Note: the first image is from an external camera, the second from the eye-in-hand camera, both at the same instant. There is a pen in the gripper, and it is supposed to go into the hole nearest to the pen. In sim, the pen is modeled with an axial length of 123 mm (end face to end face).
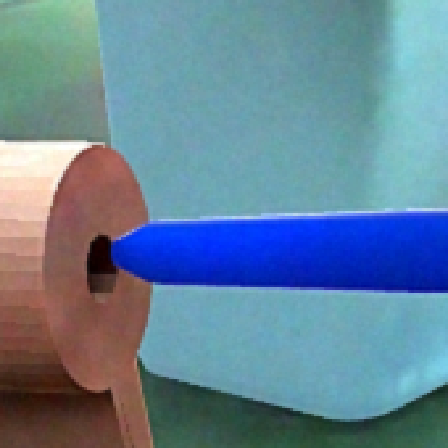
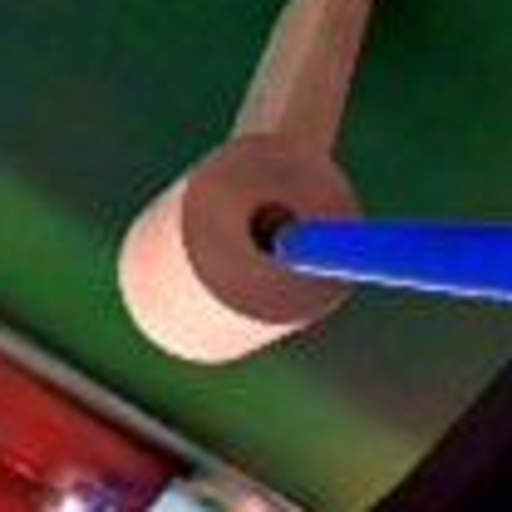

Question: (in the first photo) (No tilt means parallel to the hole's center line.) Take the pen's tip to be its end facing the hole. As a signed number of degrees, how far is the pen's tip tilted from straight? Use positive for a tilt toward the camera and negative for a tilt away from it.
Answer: -18°

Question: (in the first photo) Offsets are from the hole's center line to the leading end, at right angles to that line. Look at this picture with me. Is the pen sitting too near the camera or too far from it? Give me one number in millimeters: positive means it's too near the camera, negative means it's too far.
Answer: +2.1 mm

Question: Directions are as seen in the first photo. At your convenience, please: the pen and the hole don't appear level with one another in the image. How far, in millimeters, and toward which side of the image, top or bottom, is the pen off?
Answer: Toward the top, 1.7 mm

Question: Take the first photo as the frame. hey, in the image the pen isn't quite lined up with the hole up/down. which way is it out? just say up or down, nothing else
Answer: up
